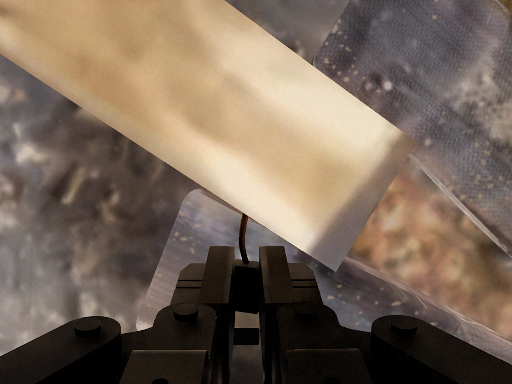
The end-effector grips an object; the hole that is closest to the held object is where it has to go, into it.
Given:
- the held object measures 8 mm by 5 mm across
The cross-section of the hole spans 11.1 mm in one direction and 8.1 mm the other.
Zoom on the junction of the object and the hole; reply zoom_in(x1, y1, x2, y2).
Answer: zoom_in(140, 160, 340, 360)
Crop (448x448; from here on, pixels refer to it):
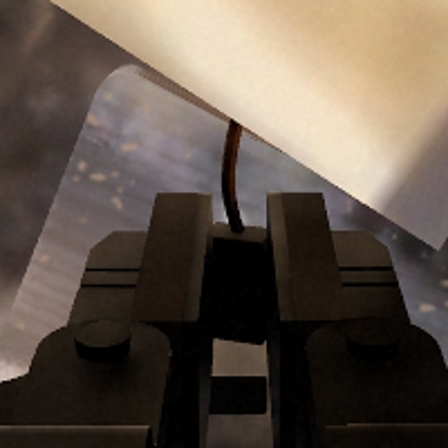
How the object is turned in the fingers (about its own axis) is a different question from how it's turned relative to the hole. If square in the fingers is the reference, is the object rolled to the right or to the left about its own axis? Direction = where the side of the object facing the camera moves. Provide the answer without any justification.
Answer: Left
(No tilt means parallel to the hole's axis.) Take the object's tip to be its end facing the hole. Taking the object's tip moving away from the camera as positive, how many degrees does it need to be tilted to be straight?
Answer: 5°
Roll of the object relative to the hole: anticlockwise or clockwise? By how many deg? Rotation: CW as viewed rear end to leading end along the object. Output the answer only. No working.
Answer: 17° clockwise
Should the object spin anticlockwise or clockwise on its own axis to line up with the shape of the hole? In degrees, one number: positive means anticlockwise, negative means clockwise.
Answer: 17
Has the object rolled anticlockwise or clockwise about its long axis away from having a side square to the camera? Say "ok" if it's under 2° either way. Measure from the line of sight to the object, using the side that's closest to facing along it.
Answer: Clockwise
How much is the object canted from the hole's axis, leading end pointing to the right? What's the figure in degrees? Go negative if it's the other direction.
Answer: -1
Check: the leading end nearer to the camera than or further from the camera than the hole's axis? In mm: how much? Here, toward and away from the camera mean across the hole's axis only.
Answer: 3 mm further
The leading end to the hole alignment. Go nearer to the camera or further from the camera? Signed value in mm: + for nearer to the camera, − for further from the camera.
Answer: 3
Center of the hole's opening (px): (223, 395)
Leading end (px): (238, 333)
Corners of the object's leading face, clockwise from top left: (215, 320), (274, 329), (263, 347), (202, 338)
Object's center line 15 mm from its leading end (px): (238, 223)
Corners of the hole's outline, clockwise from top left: (181, 376), (267, 376), (267, 414), (177, 415)
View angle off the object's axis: 62°
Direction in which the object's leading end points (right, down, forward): [0.00, 0.96, 0.28]
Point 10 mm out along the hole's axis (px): (221, 326)
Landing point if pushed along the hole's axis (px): (239, 379)
